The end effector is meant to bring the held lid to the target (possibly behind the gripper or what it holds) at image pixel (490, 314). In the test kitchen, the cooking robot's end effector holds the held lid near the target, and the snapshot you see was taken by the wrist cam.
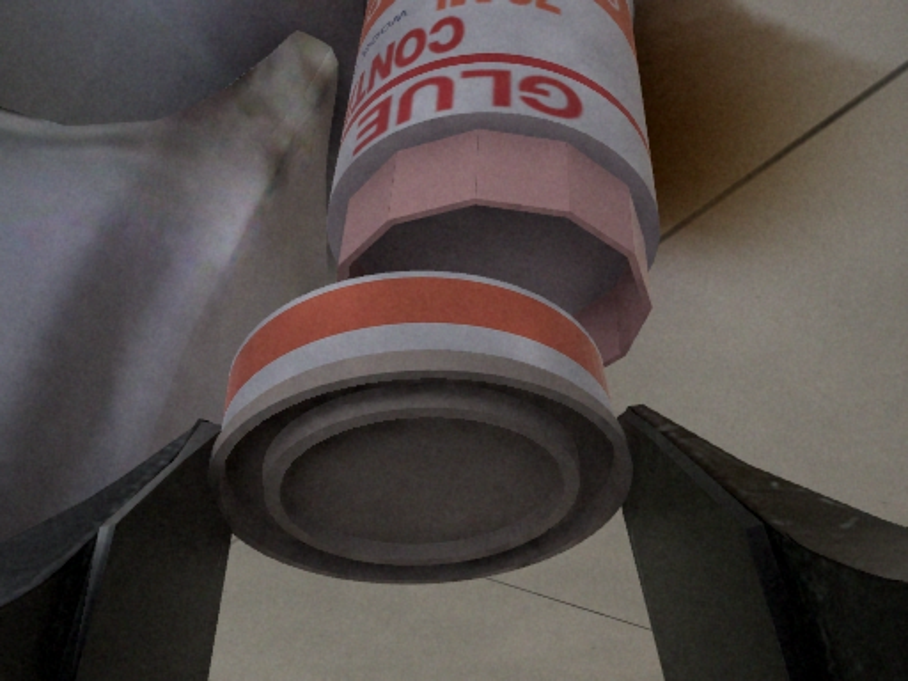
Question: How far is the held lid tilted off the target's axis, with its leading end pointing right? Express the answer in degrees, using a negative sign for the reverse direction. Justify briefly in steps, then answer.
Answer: Leading end at [420, 400]
20 mm back along its center line: [424, 497]
If it were straight, that would be at [411, 501]
The difference has a component of 12.3 px right
At about 5.93 px/mm, that's 12.3 / 5.93 = 2.1 mm
Its back end leans asin(2.1 / 20) = 6° that way, so its leading end points left
=> -6
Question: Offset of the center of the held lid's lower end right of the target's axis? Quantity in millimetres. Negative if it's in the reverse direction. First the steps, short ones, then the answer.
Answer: Leading end at [420, 400], target at [490, 314]
Gap along the axis ≈ 18.8 mm
Pushed straight on, it lands at [426, 319]
Its miss has a component of 63.2 px left
Scale that way ≈ 5.12 px/mm
Offset = 63.2 / 5.12 = 12.3 mm
=> -12.3
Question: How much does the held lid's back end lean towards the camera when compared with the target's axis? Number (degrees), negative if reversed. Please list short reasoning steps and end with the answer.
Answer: Leading end at [420, 400]
20 mm back along its center line: [424, 497]
If it were straight, that would be at [411, 501]
The difference has a component of 3.4 px towards the camera
At about 2.57 px/mm, that's 3.4 / 2.57 = 1.3 mm
Its back end leans asin(1.3 / 20) = 4° that way, so its leading end points away from the camera
=> +4
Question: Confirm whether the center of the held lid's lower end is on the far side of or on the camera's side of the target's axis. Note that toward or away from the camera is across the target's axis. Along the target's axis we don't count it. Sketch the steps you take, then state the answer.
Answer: Leading end at [420, 400], target at [490, 314]
Gap along the axis ≈ 18.8 mm
Pushed straight on, it lands at [426, 319]
Its miss has a component of 9.1 px away from the camera
Scale that way ≈ 3.13 px/mm
Offset = 9.1 / 3.13 = 2.9 mm
=> Far side
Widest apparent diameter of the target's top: 316 px
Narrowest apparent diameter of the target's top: 196 px
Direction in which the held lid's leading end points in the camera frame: [-0.06, -0.77, 0.64]
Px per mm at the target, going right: 5.2
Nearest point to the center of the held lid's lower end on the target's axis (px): [488, 395]
